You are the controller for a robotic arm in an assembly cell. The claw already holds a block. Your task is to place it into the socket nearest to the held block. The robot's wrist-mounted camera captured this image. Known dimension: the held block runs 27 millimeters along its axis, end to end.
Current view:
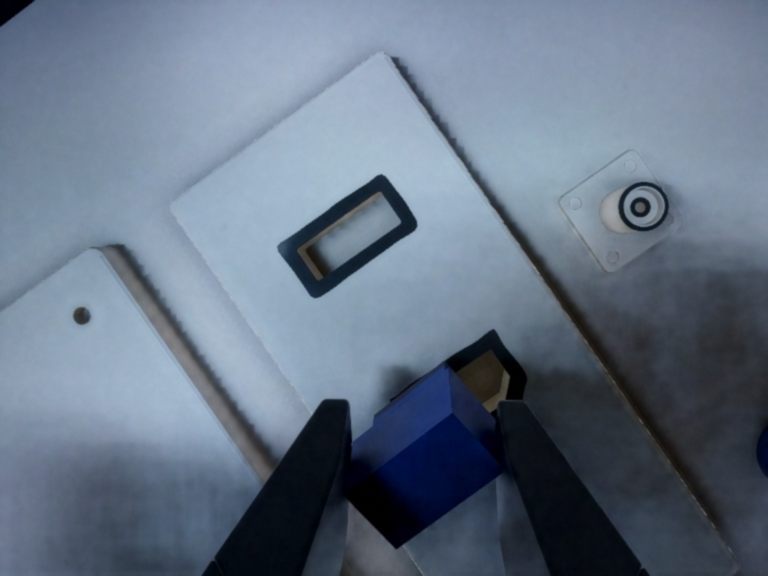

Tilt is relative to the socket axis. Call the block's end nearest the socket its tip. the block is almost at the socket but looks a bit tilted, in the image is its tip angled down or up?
its tip is angled up.
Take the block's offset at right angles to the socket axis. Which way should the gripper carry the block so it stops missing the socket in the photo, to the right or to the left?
It should carry it to the right.
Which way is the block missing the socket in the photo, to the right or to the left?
It's missing it to the left.
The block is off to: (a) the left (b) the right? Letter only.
a
